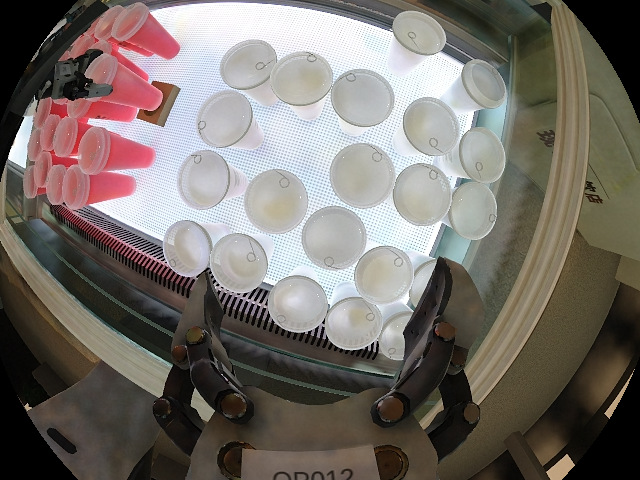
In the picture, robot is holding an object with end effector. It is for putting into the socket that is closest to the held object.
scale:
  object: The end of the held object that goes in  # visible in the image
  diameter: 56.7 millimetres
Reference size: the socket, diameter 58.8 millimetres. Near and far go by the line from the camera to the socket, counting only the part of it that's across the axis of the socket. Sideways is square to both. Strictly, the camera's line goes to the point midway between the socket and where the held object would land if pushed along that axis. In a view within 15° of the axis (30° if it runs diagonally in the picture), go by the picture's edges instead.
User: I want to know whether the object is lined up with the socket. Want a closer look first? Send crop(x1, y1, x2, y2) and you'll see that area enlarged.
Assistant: crop(100, 40, 200, 140)
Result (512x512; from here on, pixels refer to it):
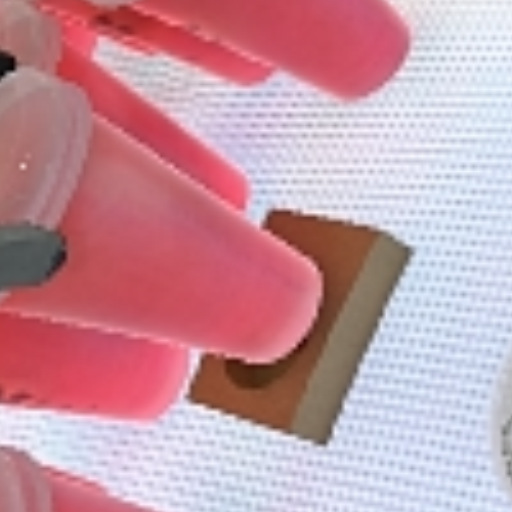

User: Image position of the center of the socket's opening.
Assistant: [267, 331]

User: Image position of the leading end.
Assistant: [281, 311]

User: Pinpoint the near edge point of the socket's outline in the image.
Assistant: [304, 347]

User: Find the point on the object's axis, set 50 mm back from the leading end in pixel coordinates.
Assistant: [212, 281]

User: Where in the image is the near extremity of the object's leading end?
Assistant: [312, 324]

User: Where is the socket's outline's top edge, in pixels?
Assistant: [297, 274]

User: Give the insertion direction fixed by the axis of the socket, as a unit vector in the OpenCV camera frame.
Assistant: [0.01, -0.21, 0.98]

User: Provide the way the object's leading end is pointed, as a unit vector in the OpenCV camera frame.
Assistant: [0.04, -0.20, 0.98]

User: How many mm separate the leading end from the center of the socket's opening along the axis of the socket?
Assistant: Hard to tell from this far: probably 0 to 59 mm. A closer look would help.

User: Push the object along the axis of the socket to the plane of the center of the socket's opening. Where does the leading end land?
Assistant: [284, 312]

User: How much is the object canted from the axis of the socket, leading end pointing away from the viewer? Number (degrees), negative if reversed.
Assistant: -1

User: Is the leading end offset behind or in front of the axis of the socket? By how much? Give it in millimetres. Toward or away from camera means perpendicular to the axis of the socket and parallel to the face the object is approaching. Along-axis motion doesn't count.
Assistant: Can't tell exactly from this view: probably between 17.0 mm in front and 1.0 mm in front. A closer look or another angle would help.
